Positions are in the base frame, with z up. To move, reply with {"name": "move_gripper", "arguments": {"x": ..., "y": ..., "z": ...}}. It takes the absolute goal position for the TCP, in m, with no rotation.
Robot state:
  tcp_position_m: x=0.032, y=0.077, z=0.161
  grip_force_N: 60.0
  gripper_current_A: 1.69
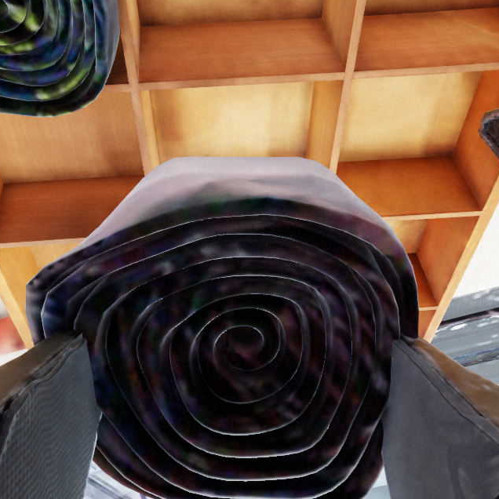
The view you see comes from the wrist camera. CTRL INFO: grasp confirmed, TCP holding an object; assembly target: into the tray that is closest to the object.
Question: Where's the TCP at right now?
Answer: x=0.032, y=0.077, z=0.161

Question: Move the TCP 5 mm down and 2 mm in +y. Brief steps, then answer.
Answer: Now at x=0.032, y=0.077, z=0.161
Move by x=0.000, y=0.002, z=-0.005
x: 0.032 + 0.000 = 0.032
y: 0.077 + 0.002 = 0.079
z: 0.161 - 0.005 = 0.156
So: {"name": "move_gripper", "arguments": {"x": 0.032, "y": 0.079, "z": 0.156}}
